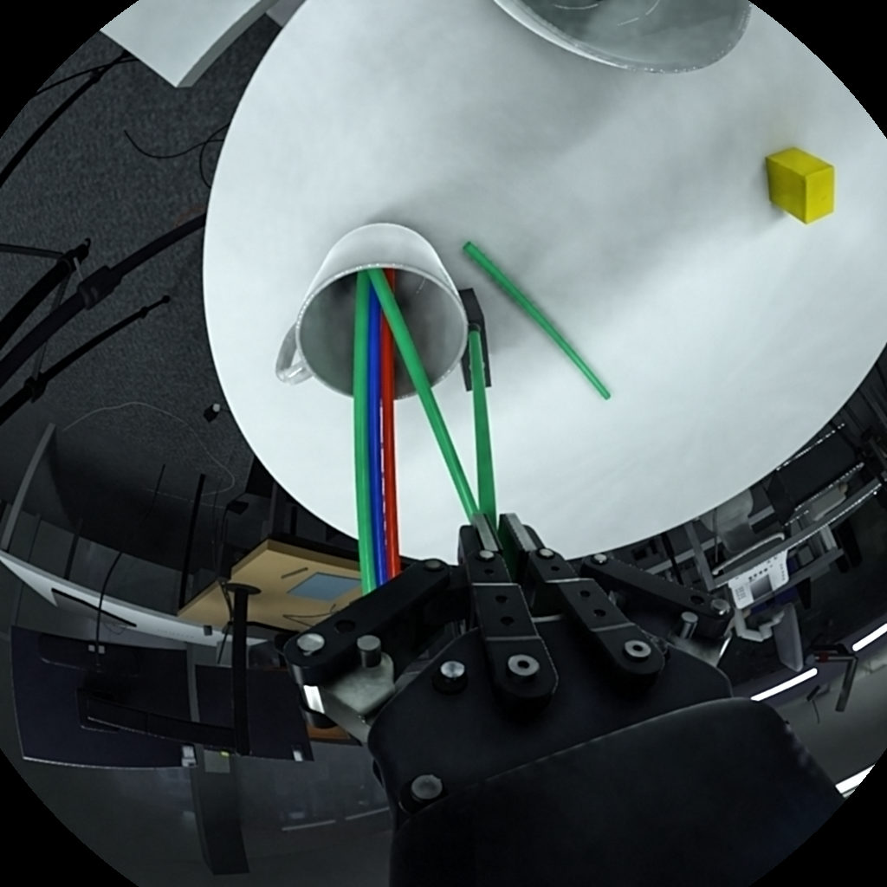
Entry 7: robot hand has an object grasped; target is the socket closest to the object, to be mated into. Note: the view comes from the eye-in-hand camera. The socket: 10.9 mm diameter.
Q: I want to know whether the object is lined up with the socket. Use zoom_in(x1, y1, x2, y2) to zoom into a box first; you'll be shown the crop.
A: zoom_in(410, 290, 510, 390)
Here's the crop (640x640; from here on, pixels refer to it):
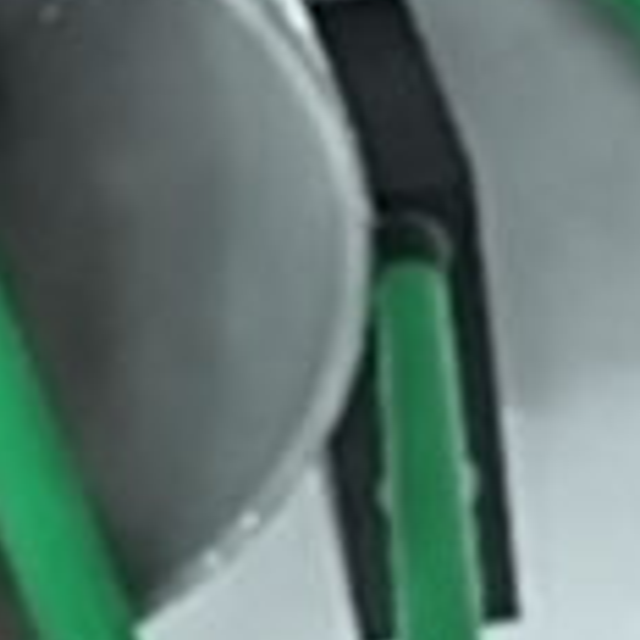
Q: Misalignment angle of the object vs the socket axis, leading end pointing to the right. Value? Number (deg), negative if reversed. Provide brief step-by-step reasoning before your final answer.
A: Leading end at (410, 290)
50 mm back along its center line: (437, 616)
If it were straight, that would be at (507, 602)
The difference has a component of 71.7 px to the left
At about 10.46 px/mm, that's 71.7 / 10.46 = 6.9 mm
Its back end leans asin(6.9 / 50) = 8° that way, so its leading end points to the right
Answer: 8
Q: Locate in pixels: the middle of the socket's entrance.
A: (397, 258)
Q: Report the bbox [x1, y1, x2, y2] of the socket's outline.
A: [350, 218, 444, 297]
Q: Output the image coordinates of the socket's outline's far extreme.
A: (408, 295)
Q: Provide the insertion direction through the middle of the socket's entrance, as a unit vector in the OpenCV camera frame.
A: [-0.13, -0.79, 0.60]
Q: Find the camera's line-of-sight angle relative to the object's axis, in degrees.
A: 38
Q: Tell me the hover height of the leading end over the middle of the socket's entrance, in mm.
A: 6.0
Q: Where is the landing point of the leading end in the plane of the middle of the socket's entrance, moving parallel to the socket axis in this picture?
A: (400, 258)
